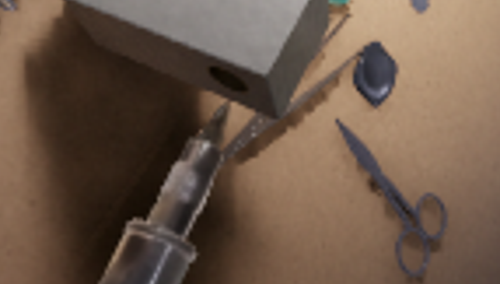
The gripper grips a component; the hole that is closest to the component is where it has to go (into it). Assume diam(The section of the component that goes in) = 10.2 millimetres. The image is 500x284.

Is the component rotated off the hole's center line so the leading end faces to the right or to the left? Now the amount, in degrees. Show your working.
Leading end at (228, 102)
30 mm back along its center line: (179, 203)
If it were straight, that would be at (171, 201)
The difference has a component of 7.3 px to the right
At about 3.97 px/mm, that's 7.3 / 3.97 = 1.8 mm
Its back end leans asin(1.8 / 30) = 3° that way, so its leading end points to the left
=> left, 3 degrees

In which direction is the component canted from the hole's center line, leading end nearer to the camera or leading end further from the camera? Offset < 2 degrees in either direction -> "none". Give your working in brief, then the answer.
If it were straight, the component would be seen about 73° from end-on
It's seen about 68° from end-on
Its back end leans 73 - 68 = 5° nearer to the camera, so its leading end points further from the camera
=> further
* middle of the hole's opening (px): (228, 79)
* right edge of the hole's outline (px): (247, 90)
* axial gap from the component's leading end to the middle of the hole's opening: 3.3 mm
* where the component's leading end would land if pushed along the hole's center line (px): (234, 92)
